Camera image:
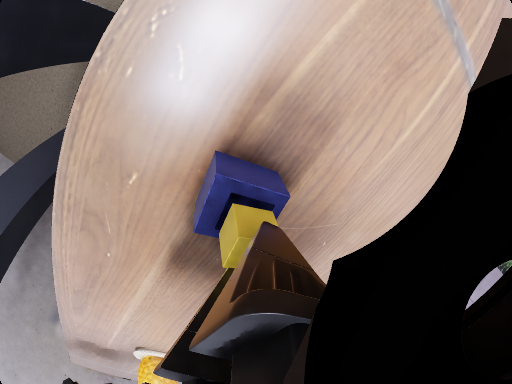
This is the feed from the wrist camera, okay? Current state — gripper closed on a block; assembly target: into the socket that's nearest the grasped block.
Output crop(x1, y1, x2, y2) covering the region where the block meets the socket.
crop(200, 160, 310, 270)
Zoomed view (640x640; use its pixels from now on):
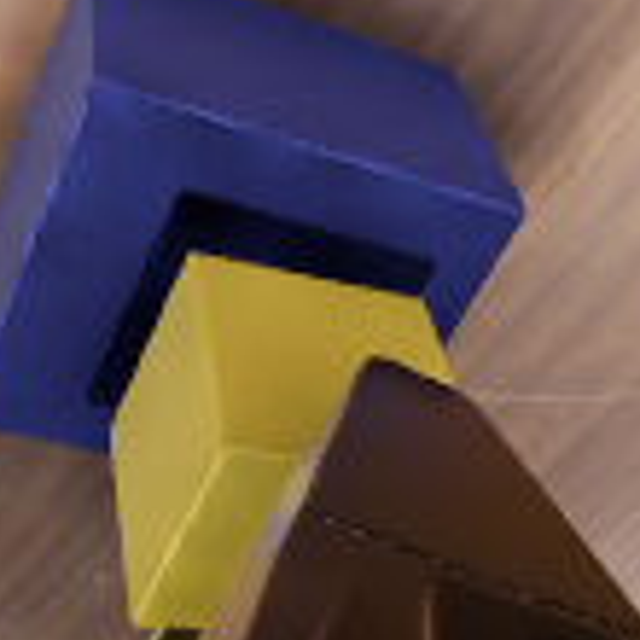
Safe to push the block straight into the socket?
Not yet. Swing the block's back end 3 degrees to the near side, pivoting on its leading end. Twist it 2 degrees clockwise, as seen from its back end. Then slide it straight in.
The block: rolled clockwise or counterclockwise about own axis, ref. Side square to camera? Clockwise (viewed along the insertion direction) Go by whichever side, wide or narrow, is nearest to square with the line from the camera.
clockwise
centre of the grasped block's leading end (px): [263, 365]
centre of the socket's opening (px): [258, 334]
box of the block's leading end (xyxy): [108, 247, 425, 462]
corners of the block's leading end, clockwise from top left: [188, 247], [425, 297], [325, 462], [108, 429]
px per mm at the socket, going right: 9.8
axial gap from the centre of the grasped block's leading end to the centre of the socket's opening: 4.7 mm
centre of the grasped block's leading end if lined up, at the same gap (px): [264, 364]
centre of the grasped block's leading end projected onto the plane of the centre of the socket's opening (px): [257, 335]
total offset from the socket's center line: 0.2 mm
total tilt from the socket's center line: 4 degrees
